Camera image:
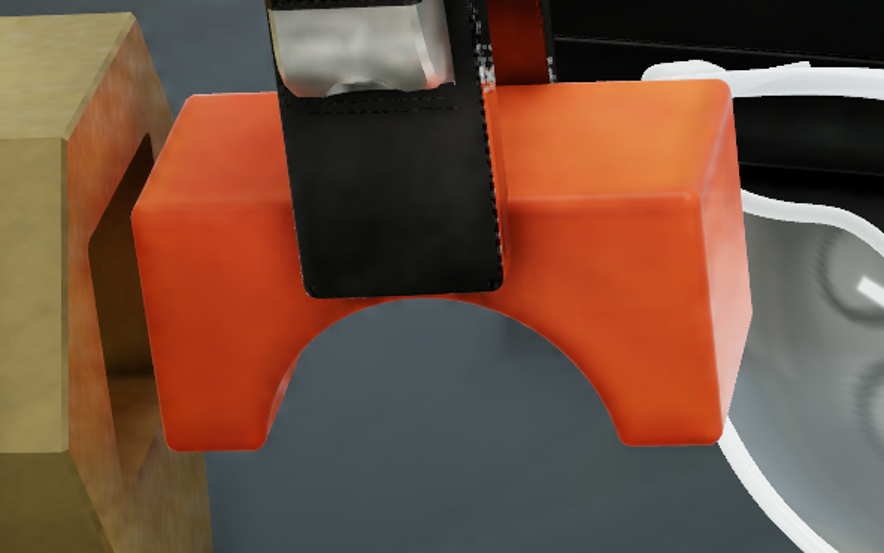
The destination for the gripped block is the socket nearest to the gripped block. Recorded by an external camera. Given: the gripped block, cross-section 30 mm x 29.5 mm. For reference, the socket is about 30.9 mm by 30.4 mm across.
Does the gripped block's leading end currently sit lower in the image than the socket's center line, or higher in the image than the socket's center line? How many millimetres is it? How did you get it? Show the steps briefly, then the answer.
Leading end at x=174, y=271, socket at x=137, y=311
Gap along the axis ≈ 5.1 mm
Pushed straight in, it lands at x=129, y=272
Its miss has a component of 38.3 px toward the top of the picture
Scale that way ≈ 9.06 px/mm
Offset = 38.3 / 9.06 = 4.2 mm
Answer: 4.2 mm higher
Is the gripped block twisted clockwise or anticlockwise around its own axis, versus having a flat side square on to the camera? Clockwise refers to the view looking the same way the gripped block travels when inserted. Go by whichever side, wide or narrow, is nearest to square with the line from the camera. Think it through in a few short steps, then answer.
Across its leading end, its midline runs from x=155, y=149 to x=191, y=391
Square to the camera, that would run from x=171, y=135 to x=177, y=408
So it's rolled about 27° anticlockwise
Answer: anticlockwise
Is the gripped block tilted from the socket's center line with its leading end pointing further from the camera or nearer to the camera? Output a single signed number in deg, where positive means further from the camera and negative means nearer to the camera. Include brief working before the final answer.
If it were straight, the gripped block would be seen about 75° from end-on
It's seen about 76° from end-on
Its rear end leans 76 - 75 = 1° further from the camera, so its leading end points nearer to the camera
Answer: -1
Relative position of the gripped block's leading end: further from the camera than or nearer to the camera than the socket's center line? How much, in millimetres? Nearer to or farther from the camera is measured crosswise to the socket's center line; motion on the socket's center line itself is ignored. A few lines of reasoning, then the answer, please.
Leading end at x=174, y=271, socket at x=137, y=311
Gap along the axis ≈ 5.1 mm
Pushed straight in, it lands at x=129, y=272
Its miss has a component of 6.9 px nearer to the camera
Scale that way ≈ 2.34 px/mm
Offset = 6.9 / 2.34 = 2.9 mm
Answer: 2.9 mm nearer
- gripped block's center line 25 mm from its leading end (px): x=396, y=267
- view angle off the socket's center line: 75°
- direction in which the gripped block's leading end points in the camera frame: [-0.97, 0.02, 0.25]
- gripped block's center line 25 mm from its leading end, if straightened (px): x=396, y=267
